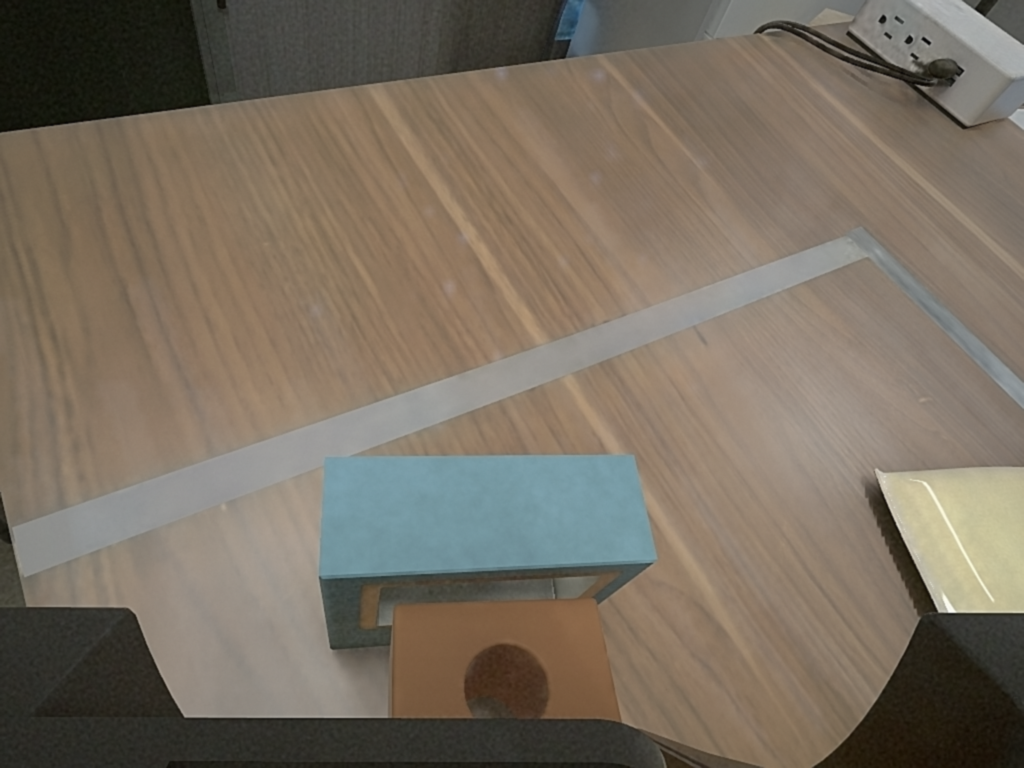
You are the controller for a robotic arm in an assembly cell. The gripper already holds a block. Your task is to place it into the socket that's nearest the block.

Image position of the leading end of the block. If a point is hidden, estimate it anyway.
(487, 631)

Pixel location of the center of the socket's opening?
(482, 602)

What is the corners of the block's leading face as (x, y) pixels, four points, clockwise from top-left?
(393, 602), (596, 596), (563, 653), (388, 662)

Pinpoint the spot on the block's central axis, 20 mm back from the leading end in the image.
(494, 707)

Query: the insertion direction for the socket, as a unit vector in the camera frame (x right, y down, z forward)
[-0.11, -0.85, 0.52]

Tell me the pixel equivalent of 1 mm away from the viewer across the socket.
0.8

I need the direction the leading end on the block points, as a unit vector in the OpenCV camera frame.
[-0.11, -0.73, 0.68]

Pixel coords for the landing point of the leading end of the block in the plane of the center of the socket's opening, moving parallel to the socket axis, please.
(485, 602)

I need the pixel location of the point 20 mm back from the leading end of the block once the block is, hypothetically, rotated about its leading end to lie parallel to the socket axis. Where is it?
(494, 711)

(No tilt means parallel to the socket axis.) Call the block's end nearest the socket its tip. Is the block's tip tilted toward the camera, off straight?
No.

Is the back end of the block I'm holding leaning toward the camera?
Yes.

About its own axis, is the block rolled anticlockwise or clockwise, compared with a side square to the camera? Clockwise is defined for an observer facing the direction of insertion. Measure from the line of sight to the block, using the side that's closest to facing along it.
Clockwise

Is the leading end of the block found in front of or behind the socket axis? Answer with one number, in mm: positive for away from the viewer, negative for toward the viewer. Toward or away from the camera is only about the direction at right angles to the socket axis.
1
